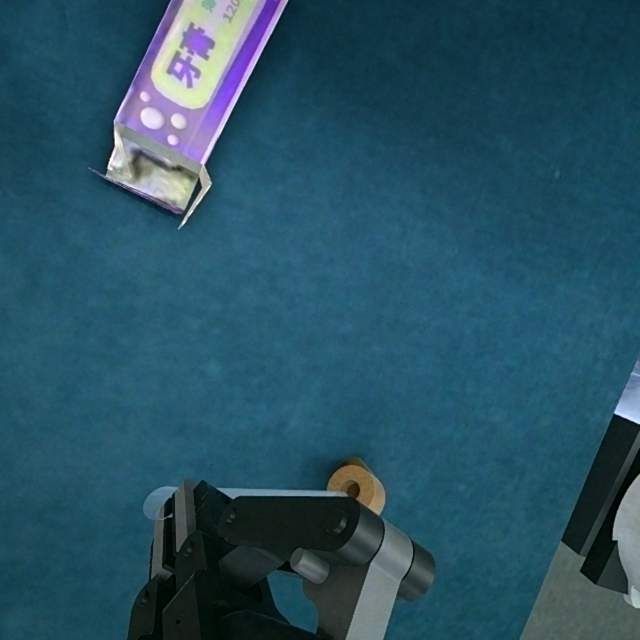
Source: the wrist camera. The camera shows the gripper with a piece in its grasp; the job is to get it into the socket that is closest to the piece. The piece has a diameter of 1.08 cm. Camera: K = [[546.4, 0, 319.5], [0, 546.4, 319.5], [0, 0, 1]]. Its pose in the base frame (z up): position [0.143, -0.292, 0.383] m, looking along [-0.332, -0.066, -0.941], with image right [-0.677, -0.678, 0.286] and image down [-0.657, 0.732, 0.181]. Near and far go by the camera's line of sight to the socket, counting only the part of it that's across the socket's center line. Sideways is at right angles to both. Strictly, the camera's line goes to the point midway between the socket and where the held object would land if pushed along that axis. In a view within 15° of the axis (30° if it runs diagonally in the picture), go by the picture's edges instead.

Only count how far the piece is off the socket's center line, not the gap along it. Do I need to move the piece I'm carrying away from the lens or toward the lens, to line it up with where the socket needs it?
I need to move it away from the lens.
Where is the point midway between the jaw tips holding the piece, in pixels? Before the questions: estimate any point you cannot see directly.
(194, 517)
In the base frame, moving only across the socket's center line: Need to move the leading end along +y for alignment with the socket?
No
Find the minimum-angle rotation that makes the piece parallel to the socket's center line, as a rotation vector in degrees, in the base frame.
[5, 7, -6]
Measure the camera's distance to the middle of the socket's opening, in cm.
39.9 cm
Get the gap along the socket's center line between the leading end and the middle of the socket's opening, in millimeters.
32 mm
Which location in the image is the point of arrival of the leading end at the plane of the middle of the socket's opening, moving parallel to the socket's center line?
(356, 509)
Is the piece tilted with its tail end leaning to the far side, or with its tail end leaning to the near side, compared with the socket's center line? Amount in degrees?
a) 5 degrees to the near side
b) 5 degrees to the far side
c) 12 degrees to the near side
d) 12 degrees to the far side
a
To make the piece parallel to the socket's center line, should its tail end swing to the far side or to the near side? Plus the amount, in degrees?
Far side, 5 degrees
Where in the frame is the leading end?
(340, 500)
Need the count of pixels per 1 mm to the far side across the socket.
1.4
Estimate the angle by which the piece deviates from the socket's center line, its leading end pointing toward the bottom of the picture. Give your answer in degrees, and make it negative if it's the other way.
-10
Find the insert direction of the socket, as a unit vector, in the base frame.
[-0.82, 0.03, -0.57]
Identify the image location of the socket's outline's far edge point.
(341, 485)
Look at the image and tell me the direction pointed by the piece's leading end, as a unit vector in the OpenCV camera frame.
[0.38, 0.29, 0.88]
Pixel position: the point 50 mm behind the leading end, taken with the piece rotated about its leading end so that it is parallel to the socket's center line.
(310, 482)
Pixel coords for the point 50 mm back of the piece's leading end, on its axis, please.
(310, 500)
